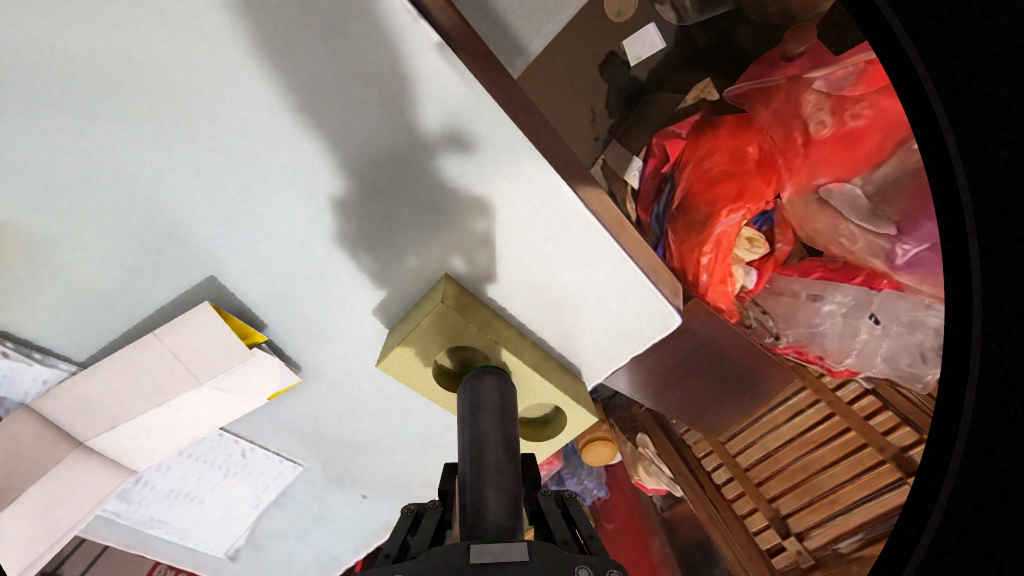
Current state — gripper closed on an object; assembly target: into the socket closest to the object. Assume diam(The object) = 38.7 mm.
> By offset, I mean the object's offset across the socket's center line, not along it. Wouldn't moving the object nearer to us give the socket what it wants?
Yes
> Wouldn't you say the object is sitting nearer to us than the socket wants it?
No
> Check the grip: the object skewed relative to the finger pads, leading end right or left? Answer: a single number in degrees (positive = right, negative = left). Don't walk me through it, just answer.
-1
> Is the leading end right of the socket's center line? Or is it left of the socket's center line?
Right
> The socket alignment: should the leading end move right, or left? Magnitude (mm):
Left, 15.7 mm
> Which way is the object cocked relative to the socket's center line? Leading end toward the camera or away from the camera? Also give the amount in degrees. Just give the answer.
Away, 1°
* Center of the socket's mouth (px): [462, 370]
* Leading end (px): [486, 386]
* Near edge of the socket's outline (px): [462, 345]
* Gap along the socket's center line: 1.4 mm
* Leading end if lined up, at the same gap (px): [462, 372]
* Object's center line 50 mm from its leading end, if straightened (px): [489, 450]
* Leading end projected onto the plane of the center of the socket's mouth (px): [486, 384]
